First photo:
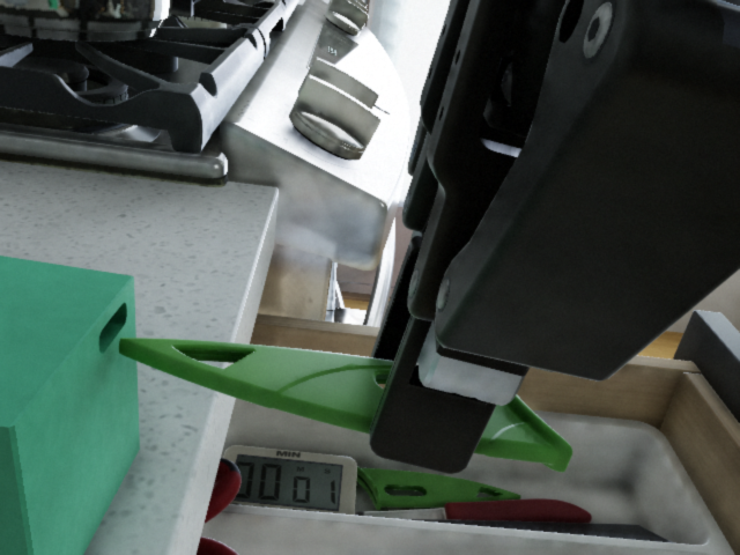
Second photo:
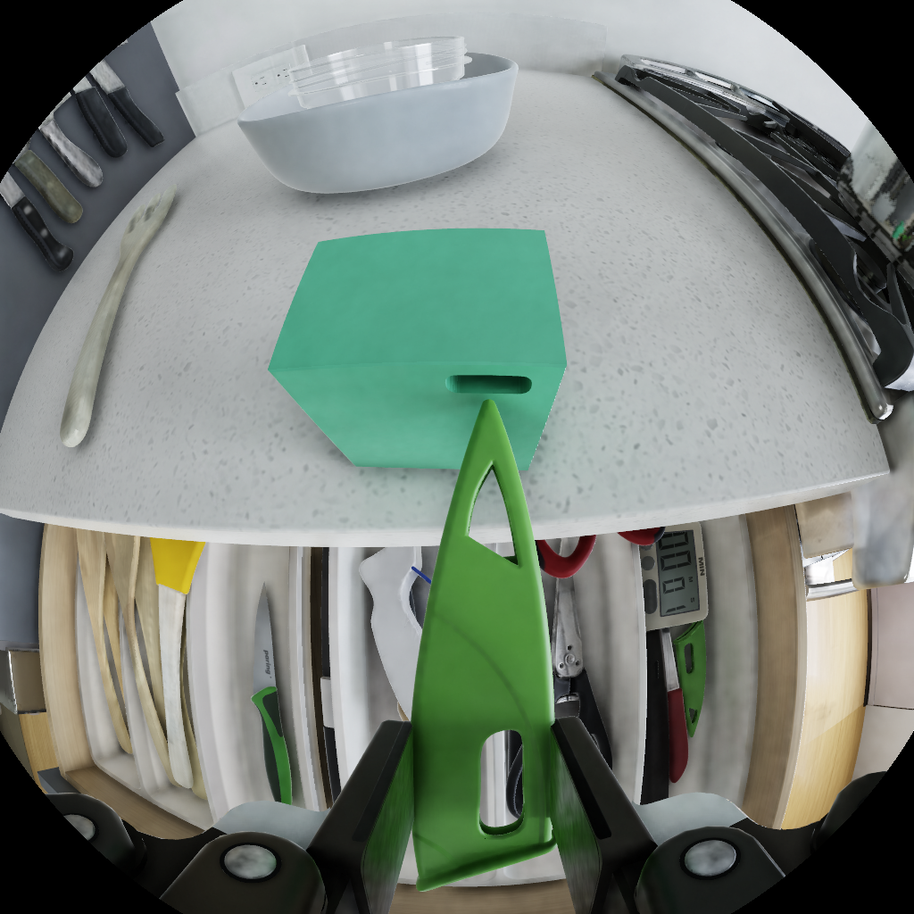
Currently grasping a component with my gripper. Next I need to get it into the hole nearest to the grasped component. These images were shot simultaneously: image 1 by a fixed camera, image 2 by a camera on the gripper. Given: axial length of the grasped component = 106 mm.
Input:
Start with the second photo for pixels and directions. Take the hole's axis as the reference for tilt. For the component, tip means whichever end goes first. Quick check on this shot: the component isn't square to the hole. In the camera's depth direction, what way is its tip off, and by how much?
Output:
Toward the camera, 3°
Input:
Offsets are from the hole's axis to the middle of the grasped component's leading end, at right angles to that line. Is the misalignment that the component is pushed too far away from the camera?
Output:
Yes
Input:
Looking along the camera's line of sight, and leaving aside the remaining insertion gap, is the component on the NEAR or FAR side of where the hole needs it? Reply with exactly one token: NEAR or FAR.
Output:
FAR
